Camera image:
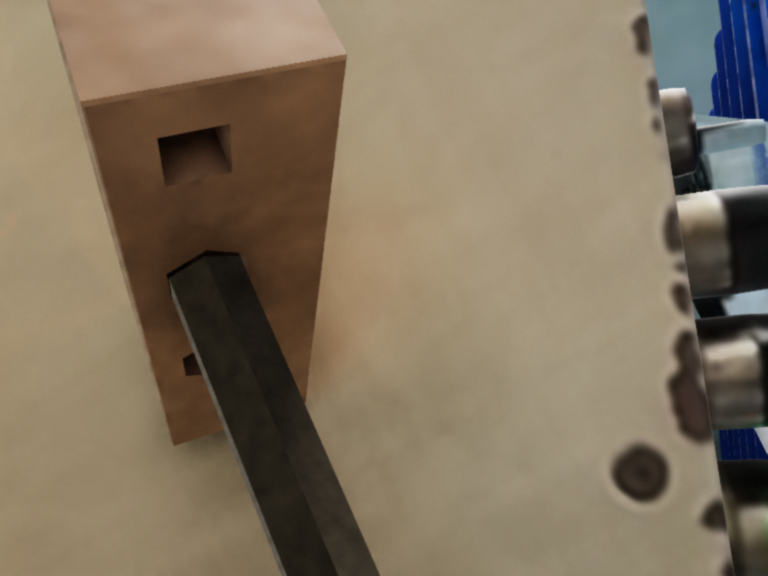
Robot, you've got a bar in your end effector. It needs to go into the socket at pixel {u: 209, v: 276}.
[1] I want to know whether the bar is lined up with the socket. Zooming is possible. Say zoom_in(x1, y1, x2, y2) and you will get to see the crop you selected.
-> zoom_in(0, 80, 430, 510)
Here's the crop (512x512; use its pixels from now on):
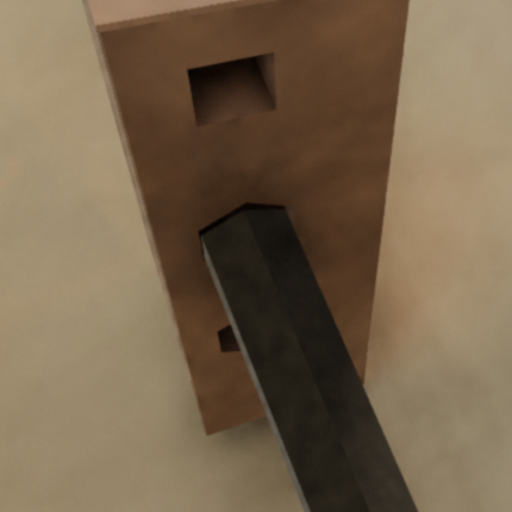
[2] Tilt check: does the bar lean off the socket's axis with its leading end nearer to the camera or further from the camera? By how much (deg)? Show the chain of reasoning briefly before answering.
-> If it were straight, the bar would be seen about 57° from end-on
It's seen about 64° from end-on
Its back end leans 64 - 57 = 7° further from the camera, so its leading end points nearer to the camera
=> nearer, 7°
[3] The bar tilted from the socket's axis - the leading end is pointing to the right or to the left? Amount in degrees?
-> left, 3°
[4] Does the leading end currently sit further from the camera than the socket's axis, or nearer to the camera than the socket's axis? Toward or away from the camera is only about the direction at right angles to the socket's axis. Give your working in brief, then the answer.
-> Leading end at (244, 233), socket at (249, 233)
Gap along the axis ≈ 5.9 mm
Pushed straight in, it lands at (229, 190)
Its miss has a component of 47.8 px nearer to the camera
Scale that way ≈ 5.07 px/mm
Offset = 47.8 / 5.07 = 9.4 mm
=> nearer
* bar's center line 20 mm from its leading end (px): (316, 406)
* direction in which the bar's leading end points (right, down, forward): [-0.43, -0.84, 0.34]
